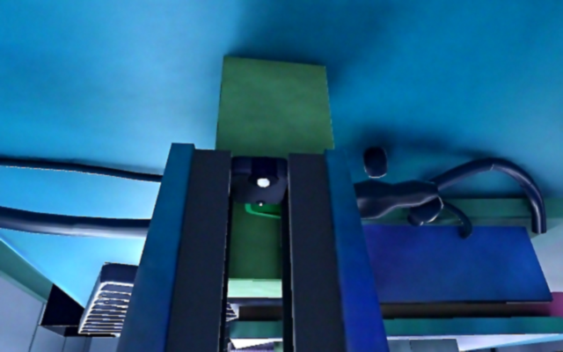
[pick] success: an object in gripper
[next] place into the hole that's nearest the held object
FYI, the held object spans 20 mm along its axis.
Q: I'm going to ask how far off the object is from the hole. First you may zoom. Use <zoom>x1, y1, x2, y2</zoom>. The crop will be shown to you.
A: <zoom>170, 100, 350, 280</zoom>
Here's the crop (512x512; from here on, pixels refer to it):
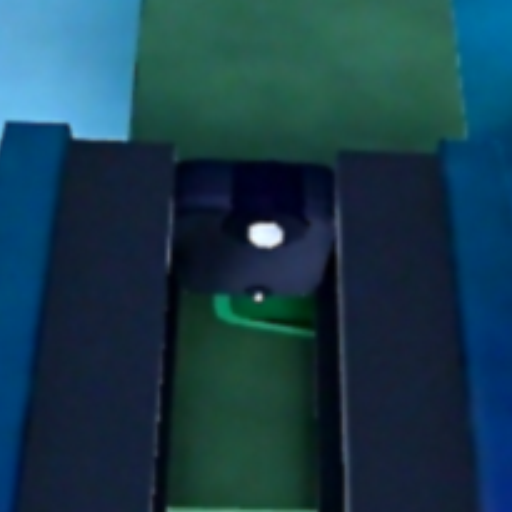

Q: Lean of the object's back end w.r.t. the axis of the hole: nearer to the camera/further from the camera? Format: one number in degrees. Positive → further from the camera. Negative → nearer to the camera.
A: -5.4

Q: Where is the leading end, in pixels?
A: (247, 279)

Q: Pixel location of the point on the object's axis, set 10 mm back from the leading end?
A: (251, 233)

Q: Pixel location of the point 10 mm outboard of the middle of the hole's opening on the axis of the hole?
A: (325, 248)

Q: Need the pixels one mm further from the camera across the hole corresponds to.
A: 9.8

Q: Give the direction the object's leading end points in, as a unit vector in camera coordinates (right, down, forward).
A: [-0.10, 0.42, 0.90]

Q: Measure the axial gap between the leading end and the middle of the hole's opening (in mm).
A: 2.6 mm

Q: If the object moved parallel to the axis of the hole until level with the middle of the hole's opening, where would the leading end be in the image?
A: (244, 292)
